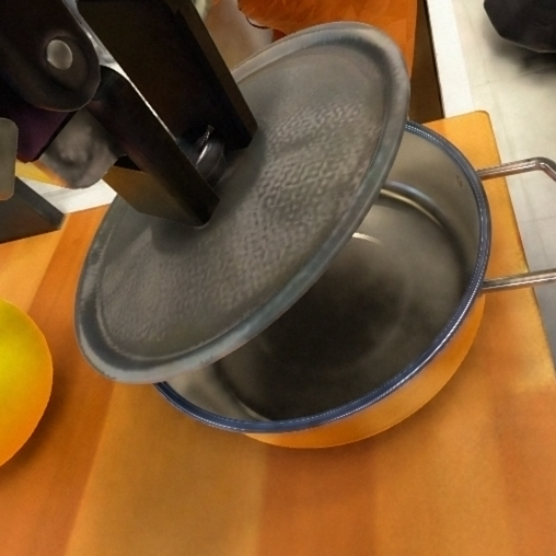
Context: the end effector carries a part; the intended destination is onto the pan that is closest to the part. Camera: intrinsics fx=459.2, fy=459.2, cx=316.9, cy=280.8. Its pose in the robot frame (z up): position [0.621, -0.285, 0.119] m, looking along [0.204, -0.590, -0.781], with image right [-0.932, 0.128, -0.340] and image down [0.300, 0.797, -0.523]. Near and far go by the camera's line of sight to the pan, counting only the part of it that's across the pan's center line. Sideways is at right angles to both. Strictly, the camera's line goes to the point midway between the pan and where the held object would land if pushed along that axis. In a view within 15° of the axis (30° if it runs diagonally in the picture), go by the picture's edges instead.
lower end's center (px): (220, 186)
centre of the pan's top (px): (290, 241)
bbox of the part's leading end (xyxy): [83, 31, 412, 386]
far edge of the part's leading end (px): (184, 120)
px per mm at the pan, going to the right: 3.8
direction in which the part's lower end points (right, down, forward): [0.56, 0.48, 0.67]
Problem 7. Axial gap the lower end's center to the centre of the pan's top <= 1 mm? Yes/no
no
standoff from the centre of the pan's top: 20.5 mm
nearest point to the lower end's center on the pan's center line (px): (256, 188)
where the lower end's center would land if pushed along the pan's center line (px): (258, 237)
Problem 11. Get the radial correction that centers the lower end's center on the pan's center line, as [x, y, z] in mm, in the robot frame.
[-9.0, 5.2, 0.0]
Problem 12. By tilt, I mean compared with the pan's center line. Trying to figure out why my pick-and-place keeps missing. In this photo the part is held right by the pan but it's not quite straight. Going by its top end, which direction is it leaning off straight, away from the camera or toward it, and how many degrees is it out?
Away from the camera, 8°
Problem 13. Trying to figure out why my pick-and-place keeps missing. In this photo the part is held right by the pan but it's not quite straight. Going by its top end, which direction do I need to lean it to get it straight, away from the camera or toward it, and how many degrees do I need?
Toward the camera, 8°
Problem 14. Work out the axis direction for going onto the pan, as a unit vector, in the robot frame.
[0.00, 0.00, -1.00]
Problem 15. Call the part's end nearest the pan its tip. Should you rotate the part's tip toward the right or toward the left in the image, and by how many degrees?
Toward the left, 11°
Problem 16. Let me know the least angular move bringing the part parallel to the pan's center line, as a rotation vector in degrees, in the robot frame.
[-3, -14, 0]
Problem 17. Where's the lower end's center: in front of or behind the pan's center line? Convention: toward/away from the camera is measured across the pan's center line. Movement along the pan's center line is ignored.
behind
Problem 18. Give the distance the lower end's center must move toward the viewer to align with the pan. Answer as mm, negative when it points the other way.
8.1
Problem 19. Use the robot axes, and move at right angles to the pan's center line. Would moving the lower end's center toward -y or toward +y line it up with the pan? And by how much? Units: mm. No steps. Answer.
5.2 mm +y
